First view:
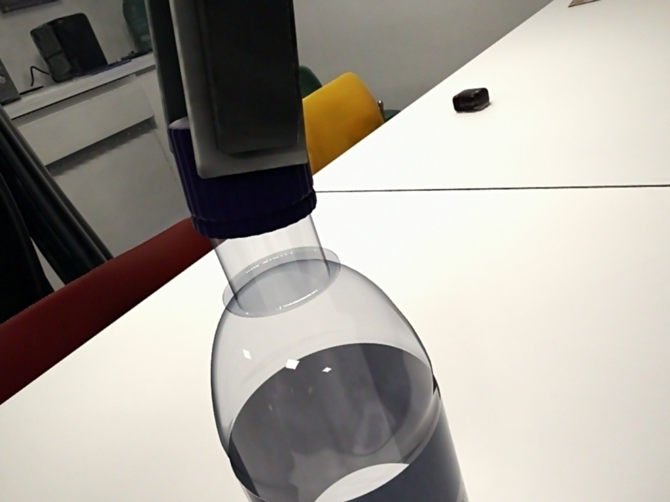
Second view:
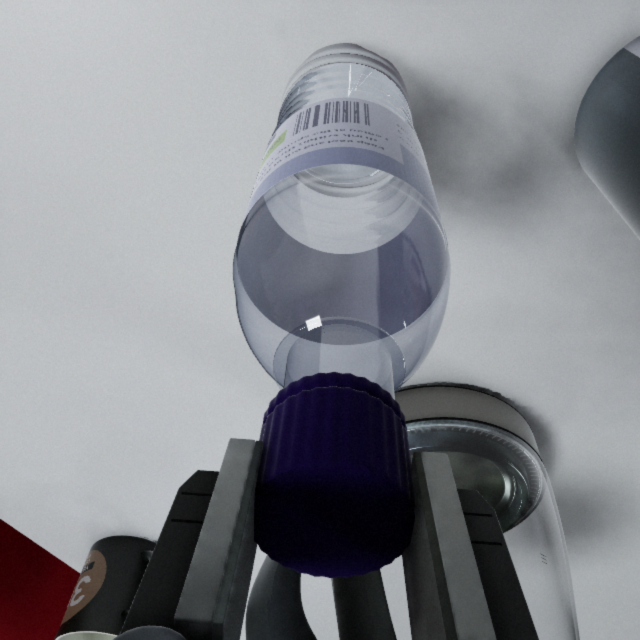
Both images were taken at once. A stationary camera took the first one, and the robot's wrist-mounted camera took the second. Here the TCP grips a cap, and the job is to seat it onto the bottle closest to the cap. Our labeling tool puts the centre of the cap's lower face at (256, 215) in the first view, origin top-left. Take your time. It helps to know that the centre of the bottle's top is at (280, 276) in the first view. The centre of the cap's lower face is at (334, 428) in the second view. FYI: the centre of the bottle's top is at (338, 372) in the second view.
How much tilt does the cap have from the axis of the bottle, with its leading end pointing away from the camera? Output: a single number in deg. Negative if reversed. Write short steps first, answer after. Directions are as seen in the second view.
If it were straight, the cap would be seen about 49° from end-on
It's seen about 41° from end-on
Its back end leans 49 - 41 = 8° towards the camera, so its leading end points away from the camera
So: +8
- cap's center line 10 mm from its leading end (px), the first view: (247, 176)
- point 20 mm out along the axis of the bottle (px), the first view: (253, 205)
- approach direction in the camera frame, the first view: [0.28, 0.86, 0.43]
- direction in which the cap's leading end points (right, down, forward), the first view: [0.17, 0.91, 0.38]
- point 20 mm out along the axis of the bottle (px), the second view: (337, 439)
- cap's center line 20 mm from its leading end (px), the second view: (331, 503)
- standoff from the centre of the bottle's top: 17.1 mm
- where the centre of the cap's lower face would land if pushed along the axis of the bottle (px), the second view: (335, 372)
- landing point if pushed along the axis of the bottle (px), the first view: (279, 275)
